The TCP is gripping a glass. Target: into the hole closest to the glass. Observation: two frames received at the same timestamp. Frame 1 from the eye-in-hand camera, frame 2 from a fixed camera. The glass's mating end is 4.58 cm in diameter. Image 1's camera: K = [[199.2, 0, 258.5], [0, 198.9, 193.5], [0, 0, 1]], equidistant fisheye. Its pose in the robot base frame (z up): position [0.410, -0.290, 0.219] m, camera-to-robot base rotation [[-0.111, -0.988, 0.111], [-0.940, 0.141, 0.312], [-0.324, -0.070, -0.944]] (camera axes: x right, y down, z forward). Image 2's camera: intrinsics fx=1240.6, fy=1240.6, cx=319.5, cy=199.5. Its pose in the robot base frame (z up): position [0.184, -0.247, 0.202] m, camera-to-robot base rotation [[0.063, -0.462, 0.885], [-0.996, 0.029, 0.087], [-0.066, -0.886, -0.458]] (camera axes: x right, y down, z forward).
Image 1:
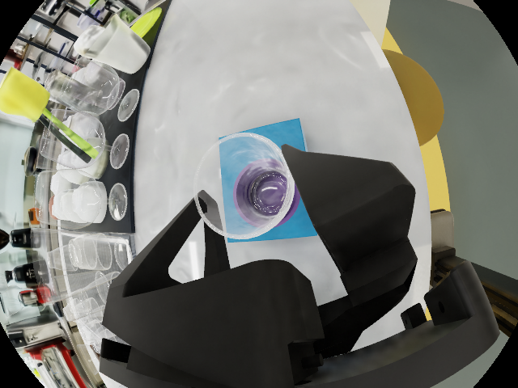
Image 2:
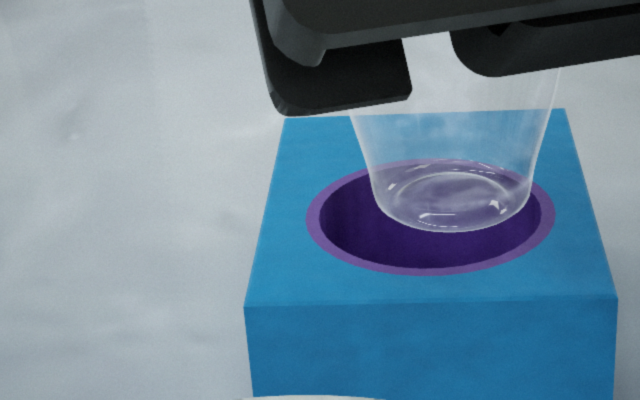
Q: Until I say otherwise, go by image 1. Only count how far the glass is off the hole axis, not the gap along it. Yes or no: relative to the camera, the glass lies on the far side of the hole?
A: No

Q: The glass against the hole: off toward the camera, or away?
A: toward the camera

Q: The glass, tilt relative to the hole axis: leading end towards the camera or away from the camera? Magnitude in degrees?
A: 0.5 deg towards

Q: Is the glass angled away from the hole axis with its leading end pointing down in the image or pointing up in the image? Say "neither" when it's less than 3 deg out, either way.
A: neither
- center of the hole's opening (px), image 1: [265, 193]
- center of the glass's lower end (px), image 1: [270, 193]
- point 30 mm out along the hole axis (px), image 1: [251, 189]
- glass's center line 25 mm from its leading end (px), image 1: [259, 190]
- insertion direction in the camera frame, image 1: [0.32, 0.07, 0.94]
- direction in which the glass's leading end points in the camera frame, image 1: [0.33, 0.08, 0.94]
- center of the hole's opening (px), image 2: [429, 212]
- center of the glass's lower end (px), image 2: [451, 202]
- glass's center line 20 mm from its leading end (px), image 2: [449, 118]
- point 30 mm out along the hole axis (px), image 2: [425, 86]
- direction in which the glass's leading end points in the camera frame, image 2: [0.07, 0.89, 0.45]
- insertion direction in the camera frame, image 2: [0.07, 0.89, 0.46]
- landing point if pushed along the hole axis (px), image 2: [452, 214]
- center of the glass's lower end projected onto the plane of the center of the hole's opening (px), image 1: [271, 194]

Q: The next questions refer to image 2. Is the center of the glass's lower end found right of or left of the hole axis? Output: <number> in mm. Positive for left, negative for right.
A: -5.0

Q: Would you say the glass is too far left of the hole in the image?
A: No
